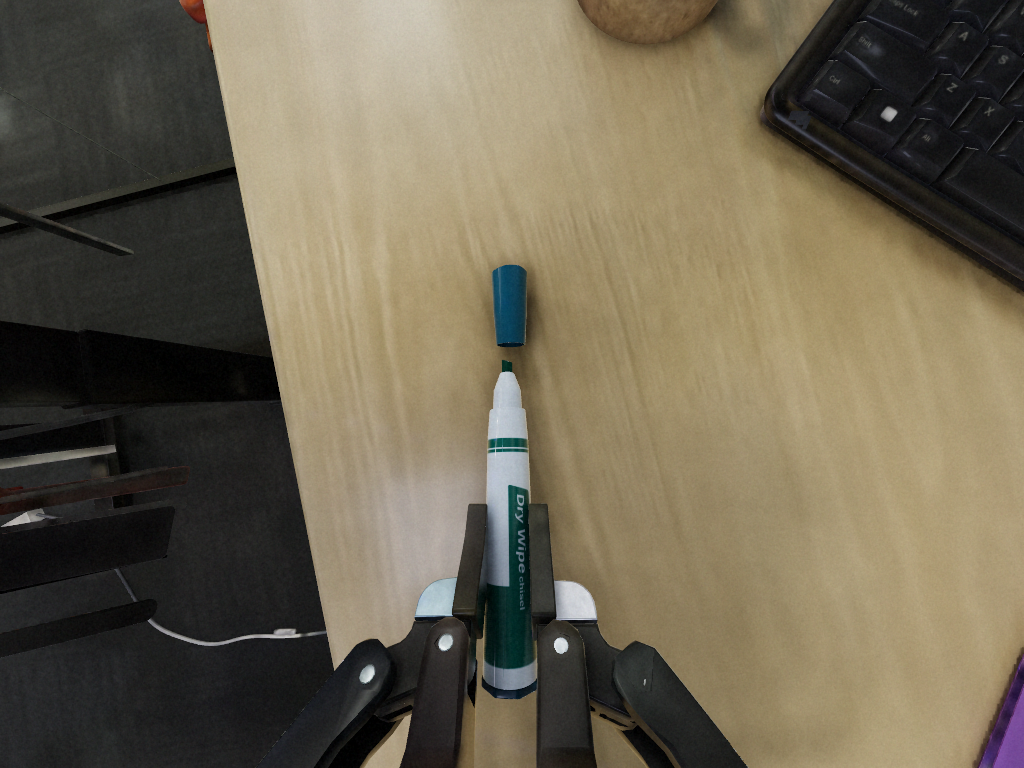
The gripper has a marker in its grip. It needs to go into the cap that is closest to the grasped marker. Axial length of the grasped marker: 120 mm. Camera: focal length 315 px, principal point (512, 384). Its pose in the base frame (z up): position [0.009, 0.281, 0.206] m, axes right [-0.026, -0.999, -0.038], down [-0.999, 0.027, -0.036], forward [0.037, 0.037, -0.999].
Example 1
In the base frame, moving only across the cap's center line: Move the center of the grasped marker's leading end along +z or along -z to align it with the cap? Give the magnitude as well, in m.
Unclear from this view: somewhere between 0.015 m -z and 0.003 m -z. I'd look again from closer, or from another side.
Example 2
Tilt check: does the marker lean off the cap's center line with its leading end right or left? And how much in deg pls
1° right
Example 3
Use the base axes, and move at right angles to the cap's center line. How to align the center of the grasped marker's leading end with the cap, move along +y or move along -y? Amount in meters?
0.002 m -y
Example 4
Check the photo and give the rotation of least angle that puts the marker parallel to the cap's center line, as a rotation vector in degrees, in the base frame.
[0, -15, 0]
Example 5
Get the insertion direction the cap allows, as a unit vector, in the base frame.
[1.00, 0.00, -0.01]
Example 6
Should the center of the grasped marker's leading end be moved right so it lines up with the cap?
yes
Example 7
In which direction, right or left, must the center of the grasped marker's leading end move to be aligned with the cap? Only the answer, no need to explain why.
right
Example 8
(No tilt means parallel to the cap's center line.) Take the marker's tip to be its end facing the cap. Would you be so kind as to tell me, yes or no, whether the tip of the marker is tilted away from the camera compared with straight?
Yes
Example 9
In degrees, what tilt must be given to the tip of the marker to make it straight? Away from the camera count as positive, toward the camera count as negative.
-15°
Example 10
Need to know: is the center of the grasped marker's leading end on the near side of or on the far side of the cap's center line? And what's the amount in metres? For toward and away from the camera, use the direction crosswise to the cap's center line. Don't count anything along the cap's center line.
Hard to tell from this view: somewhere between 0.015 m to the near side and 0.003 m to the near side. A closer look or another angle would help.
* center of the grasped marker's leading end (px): (505, 359)
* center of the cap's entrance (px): (510, 344)
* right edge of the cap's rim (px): (524, 344)
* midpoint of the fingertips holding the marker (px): (509, 518)
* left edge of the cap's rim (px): (497, 345)
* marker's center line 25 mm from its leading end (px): (506, 412)
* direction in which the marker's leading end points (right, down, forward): [-0.01, -0.95, 0.30]
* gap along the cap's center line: 0.007 m
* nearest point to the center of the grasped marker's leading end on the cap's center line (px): (511, 360)
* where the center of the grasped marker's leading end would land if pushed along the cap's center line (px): (505, 343)
